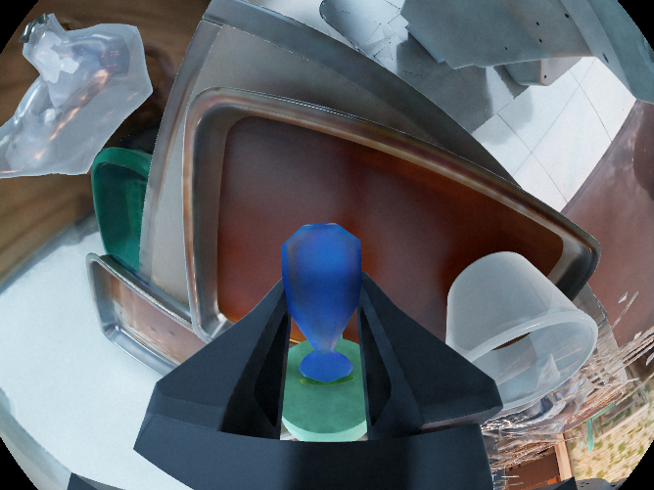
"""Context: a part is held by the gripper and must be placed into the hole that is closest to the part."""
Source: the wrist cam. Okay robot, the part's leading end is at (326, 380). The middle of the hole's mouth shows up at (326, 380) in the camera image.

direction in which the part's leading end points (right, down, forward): [0.01, 0.79, 0.62]
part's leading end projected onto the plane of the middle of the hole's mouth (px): (326, 384)
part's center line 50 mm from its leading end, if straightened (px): (323, 335)
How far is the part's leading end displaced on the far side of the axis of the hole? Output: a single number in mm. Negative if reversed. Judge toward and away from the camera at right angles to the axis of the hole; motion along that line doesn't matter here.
-3.8
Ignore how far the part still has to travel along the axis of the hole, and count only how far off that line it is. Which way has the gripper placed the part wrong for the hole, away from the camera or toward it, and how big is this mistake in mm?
Toward the camera, 3.8 mm.
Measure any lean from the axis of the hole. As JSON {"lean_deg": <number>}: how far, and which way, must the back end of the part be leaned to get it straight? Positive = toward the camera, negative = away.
{"lean_deg": -6}
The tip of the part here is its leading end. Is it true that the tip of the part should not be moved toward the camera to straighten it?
No
